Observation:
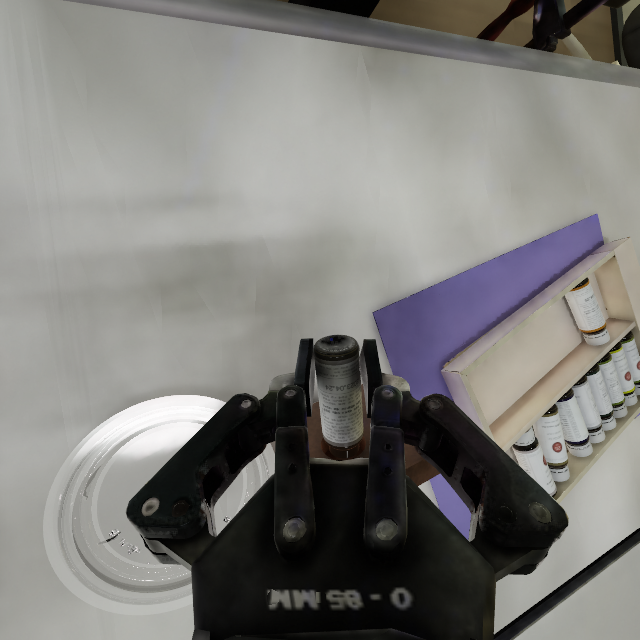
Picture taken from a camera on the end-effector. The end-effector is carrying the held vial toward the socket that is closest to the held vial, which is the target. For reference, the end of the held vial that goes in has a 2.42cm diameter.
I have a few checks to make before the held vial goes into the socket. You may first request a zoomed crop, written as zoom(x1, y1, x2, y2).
zoom(220, 340, 460, 580)
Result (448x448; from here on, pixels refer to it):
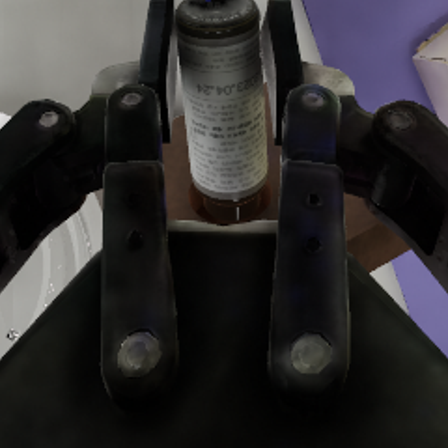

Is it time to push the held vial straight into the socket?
Not yet. Shift the held vial 7.6 mm farther from the camera. Then guide it straight in.

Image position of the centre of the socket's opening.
[229, 192]

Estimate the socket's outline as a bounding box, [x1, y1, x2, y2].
[188, 164, 271, 224]

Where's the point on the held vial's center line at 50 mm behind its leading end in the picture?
[221, 67]

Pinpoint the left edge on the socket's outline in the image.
[188, 195]

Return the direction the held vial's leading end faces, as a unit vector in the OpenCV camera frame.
[0.09, 0.92, 0.38]

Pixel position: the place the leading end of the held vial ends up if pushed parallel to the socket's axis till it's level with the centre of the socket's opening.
[232, 208]

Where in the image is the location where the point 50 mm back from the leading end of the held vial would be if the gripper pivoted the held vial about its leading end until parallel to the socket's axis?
[219, 67]
